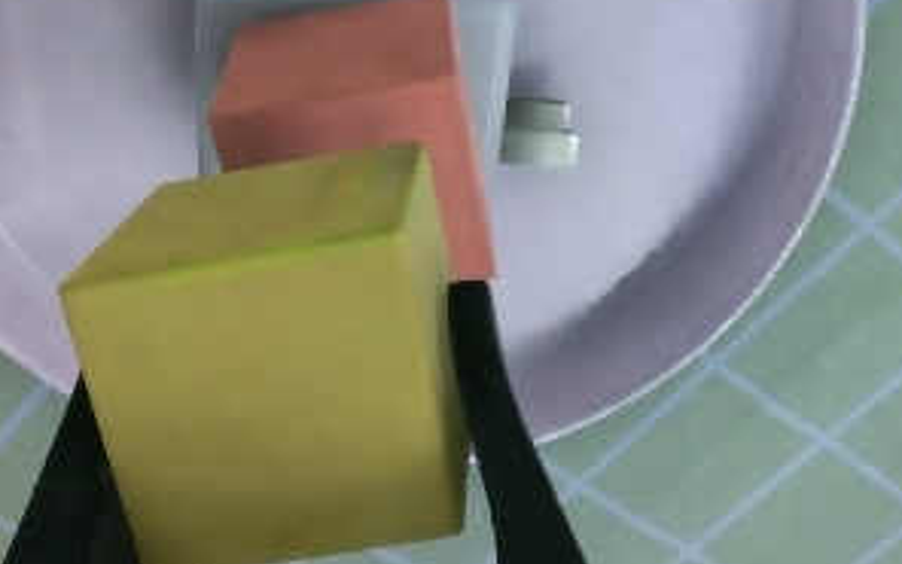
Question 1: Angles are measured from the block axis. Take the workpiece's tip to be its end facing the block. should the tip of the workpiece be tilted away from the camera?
no
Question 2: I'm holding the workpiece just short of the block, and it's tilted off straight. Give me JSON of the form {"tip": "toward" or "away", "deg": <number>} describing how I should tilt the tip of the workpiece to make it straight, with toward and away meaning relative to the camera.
{"tip": "toward", "deg": 12.2}
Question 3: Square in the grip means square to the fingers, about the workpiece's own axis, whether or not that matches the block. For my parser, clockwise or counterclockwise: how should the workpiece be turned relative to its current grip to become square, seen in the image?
clockwise
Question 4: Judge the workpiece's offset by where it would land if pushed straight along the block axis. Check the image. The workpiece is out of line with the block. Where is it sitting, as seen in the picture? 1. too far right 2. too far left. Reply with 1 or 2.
2
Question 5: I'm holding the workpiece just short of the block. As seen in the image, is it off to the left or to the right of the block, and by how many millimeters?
To the left, 3.9 mm
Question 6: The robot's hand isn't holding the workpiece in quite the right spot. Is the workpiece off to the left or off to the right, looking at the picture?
It's off to the left.
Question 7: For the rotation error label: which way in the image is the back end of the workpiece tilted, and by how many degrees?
Left, 5.7°
